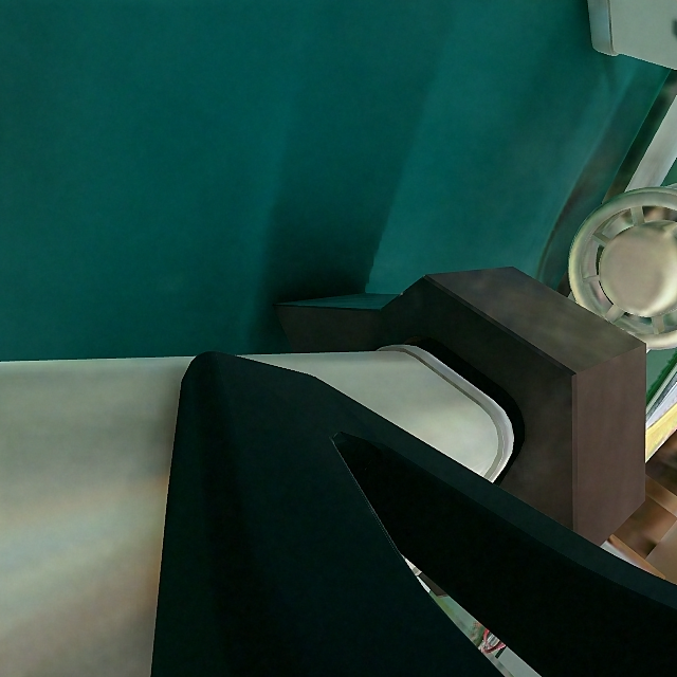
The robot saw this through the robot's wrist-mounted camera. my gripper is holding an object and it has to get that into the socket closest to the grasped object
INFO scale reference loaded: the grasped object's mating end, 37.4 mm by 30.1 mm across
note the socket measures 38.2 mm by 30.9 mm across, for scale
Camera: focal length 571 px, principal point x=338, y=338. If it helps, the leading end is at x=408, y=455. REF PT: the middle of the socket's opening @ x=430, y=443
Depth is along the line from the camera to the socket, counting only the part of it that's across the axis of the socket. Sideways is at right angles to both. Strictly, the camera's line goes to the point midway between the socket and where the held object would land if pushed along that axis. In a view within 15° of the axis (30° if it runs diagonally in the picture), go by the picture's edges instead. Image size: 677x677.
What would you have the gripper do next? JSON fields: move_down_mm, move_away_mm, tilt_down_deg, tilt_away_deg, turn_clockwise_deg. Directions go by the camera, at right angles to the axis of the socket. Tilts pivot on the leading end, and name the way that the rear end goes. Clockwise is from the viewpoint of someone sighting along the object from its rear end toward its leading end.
{"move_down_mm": -0.4, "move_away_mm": -0.1, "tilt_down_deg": 1, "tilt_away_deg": 17, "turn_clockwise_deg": -2}
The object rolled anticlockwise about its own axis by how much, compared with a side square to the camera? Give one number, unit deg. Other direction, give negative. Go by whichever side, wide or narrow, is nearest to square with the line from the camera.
29.6
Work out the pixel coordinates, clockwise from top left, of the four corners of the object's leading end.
x=398, y=328, x=534, y=428, x=417, y=585, x=306, y=477
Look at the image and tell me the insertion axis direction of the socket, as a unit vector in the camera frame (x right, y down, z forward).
[0.70, -0.13, 0.70]
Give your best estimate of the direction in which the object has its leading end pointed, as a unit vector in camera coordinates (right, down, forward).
[0.51, 0.01, 0.86]
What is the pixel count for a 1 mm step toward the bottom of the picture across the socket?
5.2
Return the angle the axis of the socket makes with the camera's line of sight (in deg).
40.1°
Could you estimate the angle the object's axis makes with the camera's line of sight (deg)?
25.9°
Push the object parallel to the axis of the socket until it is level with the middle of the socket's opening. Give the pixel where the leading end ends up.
x=431, y=445
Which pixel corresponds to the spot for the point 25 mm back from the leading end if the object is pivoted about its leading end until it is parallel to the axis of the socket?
x=309, y=499
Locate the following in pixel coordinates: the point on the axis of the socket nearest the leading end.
x=407, y=453
